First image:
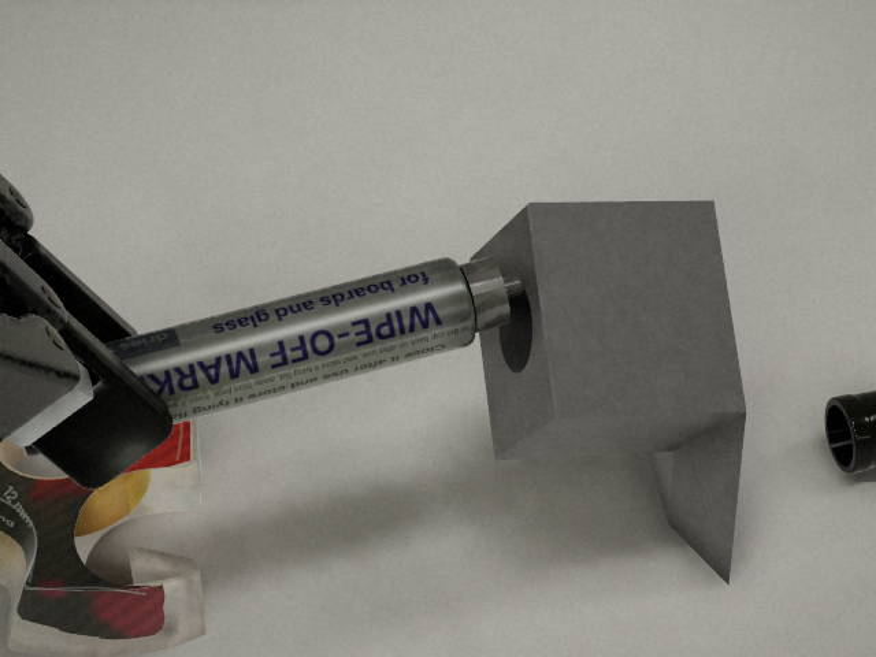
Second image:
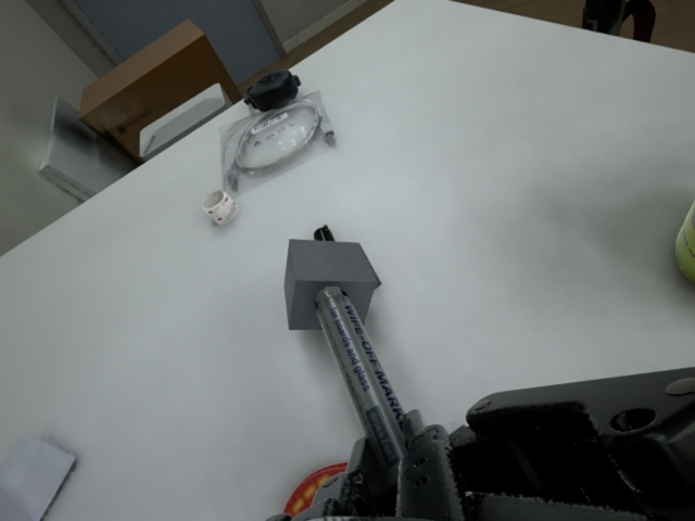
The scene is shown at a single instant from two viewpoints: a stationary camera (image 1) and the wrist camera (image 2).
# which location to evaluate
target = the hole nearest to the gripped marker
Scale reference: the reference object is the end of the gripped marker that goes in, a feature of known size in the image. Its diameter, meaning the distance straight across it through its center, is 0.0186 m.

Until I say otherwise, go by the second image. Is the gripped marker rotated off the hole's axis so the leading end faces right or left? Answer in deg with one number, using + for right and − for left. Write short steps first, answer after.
Leading end at [325, 287]
50 mm back along its center line: [360, 367]
If it were straight, that would be at [344, 359]
The difference has a component of 14.0 px right
At about 2.29 px/mm, that's 14.0 / 2.29 = 6.1 mm
Its back end leans asin(6.1 / 50) = 7° that way, so its leading end points left
Final answer: -7
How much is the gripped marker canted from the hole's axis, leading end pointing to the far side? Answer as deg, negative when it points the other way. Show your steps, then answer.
If it were straight, the gripped marker would be seen about 40° from end-on
It's seen about 52° from end-on
Its back end leans 52 - 40 = 12° to the far side, so its leading end points to the near side
Final answer: -12
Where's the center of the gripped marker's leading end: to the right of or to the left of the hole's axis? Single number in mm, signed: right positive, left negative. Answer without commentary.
-1.4
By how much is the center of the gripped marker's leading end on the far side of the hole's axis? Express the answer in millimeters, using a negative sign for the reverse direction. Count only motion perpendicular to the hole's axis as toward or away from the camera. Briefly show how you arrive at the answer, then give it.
The second image: leading end at [325, 287], hole at [331, 302]
The first image: leading end at [524, 283], hole at [515, 326]
Let g be the gap along the axis, d the offset away from the second image's camera, and s the offset to the right in the second image
s ≈ -1.4 mm
In the second image it looks -8.6 mm out along the axis: 0.67 g + 0.74 d = -8.6
In the first image it looks -2.1 mm out along the axis: 0.93 g + 0.29 d - 0.21 s = -2.1
Solving: g = 1.5 mm, d = -12.9 mm
Final answer: -12.9
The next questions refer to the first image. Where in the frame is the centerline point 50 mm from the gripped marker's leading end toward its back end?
[287, 344]
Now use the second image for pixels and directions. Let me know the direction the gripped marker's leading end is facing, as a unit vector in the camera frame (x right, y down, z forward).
[-0.35, -0.67, 0.65]
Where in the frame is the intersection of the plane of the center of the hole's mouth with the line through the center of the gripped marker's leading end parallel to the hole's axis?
[324, 285]
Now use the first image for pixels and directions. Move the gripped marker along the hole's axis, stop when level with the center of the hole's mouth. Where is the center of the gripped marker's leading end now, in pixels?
[531, 283]
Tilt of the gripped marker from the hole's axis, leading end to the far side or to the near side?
Near side
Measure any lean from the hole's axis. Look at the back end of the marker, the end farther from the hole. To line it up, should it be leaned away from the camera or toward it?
Toward it
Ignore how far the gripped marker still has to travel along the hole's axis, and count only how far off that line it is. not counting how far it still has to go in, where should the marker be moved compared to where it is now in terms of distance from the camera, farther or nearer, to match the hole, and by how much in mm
farther, 9.5 mm
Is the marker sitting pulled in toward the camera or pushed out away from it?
Pulled in toward the camera, 9.5 mm.
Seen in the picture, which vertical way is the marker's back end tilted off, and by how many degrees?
Down, 13°
